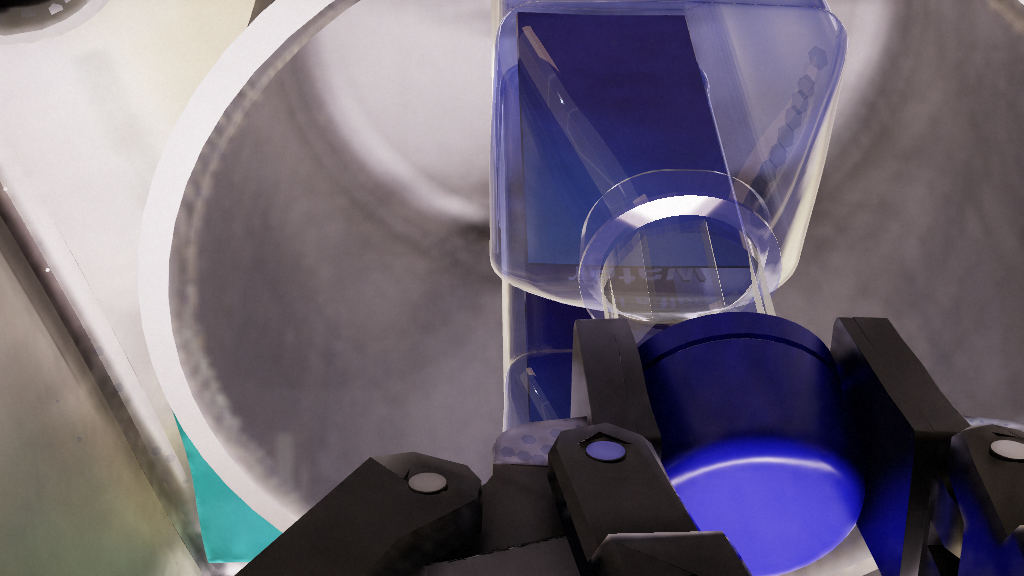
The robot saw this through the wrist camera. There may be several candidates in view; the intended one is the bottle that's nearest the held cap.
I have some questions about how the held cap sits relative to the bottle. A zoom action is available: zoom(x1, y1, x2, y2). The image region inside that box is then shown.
zoom(470, 190, 830, 550)
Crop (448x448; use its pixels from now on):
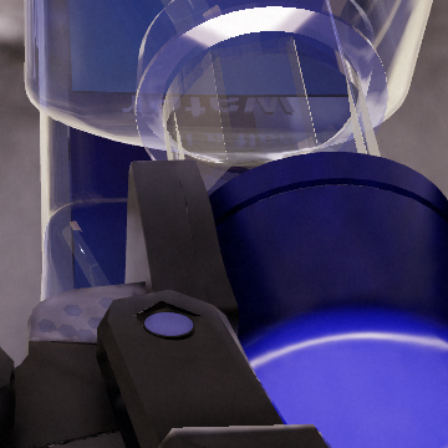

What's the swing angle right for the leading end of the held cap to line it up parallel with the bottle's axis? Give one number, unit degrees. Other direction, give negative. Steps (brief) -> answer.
Leading end at (316, 251)
20 mm back along its center line: (342, 394)
If it were straight, that would be at (345, 389)
The difference has a component of 4.1 px left
At about 9.76 px/mm, that's 4.1 / 9.76 = 0.4 mm
Its tail end leans asin(0.4 / 20) = 1° that way, so its leading end points right
Final answer: -1

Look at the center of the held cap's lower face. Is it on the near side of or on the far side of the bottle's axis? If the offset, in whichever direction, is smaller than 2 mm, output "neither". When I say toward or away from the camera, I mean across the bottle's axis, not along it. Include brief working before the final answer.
Leading end at (316, 251), bottle at (283, 224)
Gap along the axis ≈ 5.2 mm
Pushed straight on, it lands at (309, 219)
Its miss has a component of 0.2 px to the near side
Scale that way ≈ 6.07 px/mm
Offset = 0.2 / 6.07 = 0.0 mm
Final answer: neither

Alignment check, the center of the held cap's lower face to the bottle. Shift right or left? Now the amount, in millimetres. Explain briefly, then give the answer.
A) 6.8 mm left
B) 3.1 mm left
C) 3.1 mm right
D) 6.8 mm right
Leading end at (316, 251), bottle at (283, 224)
Gap along the axis ≈ 5.2 mm
Pushed straight on, it lands at (309, 219)
Its miss has a component of 26.8 px right
Scale that way ≈ 8.68 px/mm
Offset = 26.8 / 8.68 = 3.1 mm
Final answer: B

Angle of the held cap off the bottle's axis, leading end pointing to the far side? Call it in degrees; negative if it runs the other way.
-2
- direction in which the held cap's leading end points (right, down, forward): [-0.01, -0.68, 0.73]
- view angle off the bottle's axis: 45 degrees
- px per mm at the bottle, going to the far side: 6.1
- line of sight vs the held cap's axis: 49 degrees
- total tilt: 2 degrees
